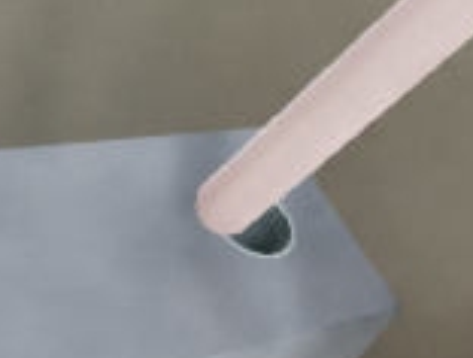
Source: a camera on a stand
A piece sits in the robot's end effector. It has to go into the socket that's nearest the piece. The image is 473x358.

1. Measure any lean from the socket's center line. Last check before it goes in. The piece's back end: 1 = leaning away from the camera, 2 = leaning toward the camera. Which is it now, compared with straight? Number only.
2

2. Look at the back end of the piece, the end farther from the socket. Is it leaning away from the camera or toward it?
Toward it

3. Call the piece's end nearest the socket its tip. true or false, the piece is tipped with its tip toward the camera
false

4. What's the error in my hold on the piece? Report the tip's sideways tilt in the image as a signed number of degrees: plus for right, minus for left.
-10°

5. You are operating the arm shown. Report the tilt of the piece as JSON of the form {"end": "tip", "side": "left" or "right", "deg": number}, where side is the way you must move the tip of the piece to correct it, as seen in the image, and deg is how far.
{"end": "tip", "side": "right", "deg": 10}

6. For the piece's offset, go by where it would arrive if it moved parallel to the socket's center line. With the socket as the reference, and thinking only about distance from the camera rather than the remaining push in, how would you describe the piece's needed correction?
Further from the camera

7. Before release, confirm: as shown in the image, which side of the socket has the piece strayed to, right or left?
Left

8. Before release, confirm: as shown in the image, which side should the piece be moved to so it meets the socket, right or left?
Right

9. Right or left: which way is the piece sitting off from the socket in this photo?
left
